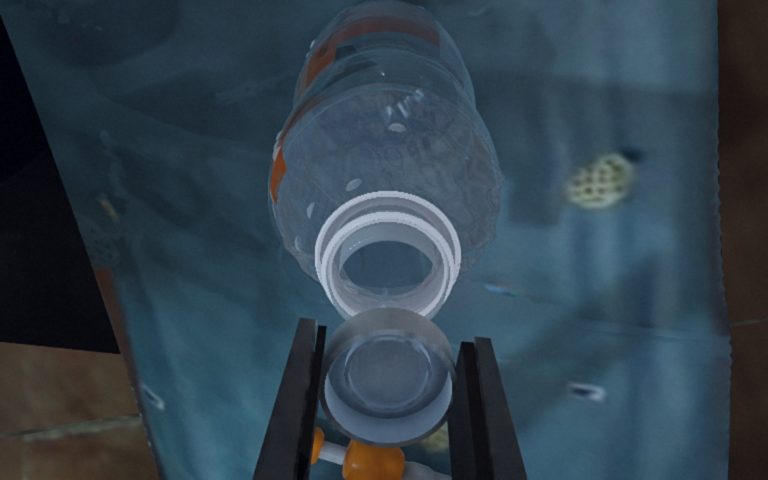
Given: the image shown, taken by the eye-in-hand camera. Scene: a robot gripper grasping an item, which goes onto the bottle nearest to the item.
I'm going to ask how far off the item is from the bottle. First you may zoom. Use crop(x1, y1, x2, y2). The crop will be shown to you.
crop(200, 80, 570, 450)
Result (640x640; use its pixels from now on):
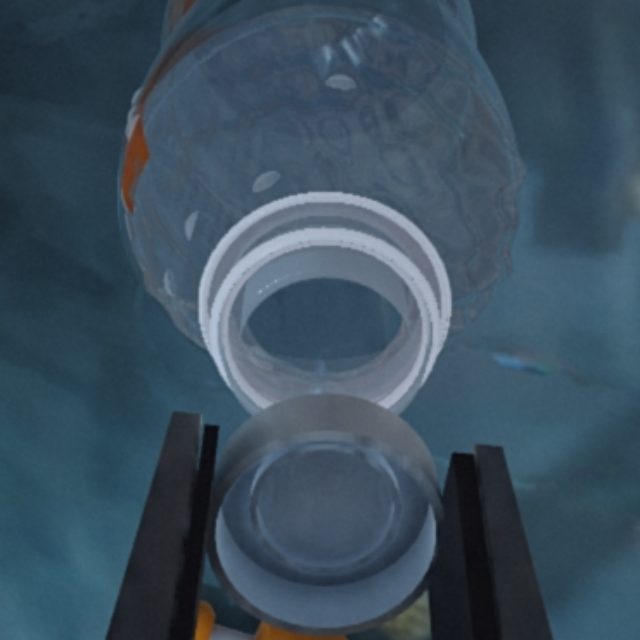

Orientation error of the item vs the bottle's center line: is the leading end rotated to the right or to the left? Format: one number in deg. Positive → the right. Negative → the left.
0

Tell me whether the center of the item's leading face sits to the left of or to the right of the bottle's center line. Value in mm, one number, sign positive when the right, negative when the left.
-0.4

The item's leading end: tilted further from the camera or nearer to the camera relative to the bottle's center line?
further

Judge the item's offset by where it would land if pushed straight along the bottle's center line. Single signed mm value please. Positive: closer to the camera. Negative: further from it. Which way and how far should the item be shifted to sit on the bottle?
20.3

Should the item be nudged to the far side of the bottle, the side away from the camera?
No
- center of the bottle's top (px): (325, 356)
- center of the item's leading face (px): (324, 491)
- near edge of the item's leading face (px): (323, 389)
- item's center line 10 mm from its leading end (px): (325, 529)
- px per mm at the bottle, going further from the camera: 5.9
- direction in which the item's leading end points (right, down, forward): [0.00, -0.37, 0.93]
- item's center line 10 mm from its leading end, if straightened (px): (325, 532)
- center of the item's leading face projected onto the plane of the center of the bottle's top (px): (324, 471)
